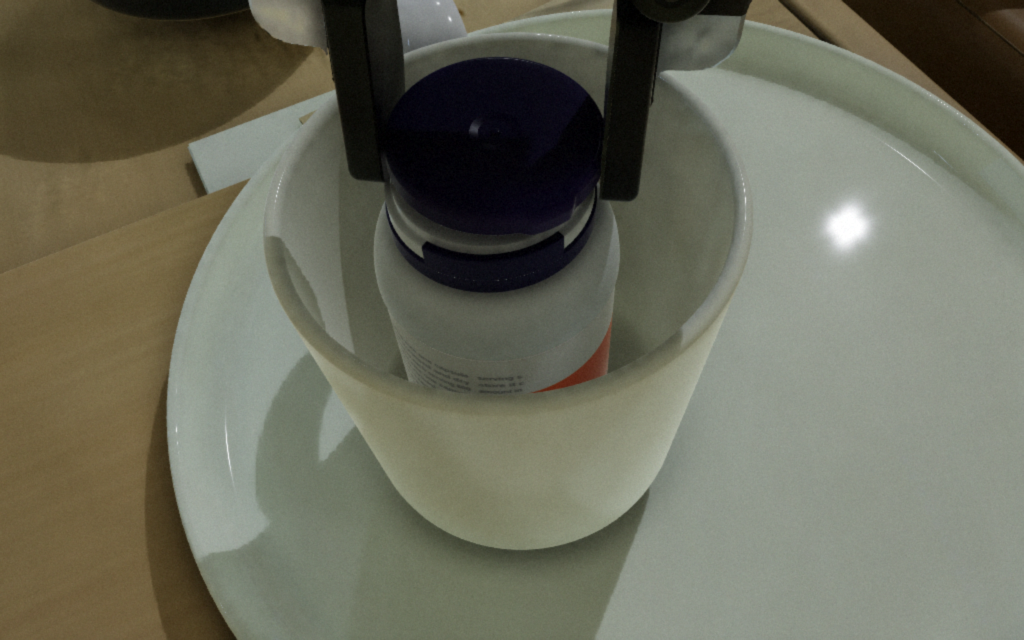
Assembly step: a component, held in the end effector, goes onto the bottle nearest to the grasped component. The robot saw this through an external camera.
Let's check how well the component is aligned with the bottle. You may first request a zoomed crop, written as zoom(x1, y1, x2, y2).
zoom(290, 30, 680, 420)
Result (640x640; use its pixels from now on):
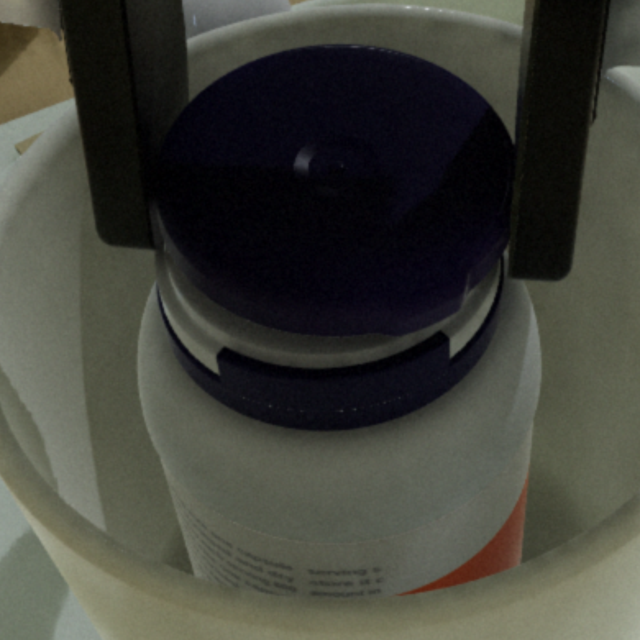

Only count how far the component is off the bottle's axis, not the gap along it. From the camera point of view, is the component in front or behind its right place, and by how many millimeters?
Behind, 2 mm

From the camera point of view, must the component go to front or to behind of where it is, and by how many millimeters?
To front, 2 mm

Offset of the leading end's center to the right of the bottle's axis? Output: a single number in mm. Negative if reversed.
2

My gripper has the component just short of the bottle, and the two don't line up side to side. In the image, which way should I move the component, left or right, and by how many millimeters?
Left, 2 mm

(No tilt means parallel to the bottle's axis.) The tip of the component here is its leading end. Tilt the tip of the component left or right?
Right

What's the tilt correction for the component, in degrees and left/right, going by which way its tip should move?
2° right
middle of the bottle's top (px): (325, 226)
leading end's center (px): (340, 200)
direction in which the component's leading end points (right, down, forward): [0.01, 0.53, 0.85]
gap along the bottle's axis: 2 mm
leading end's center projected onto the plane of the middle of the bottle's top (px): (341, 214)
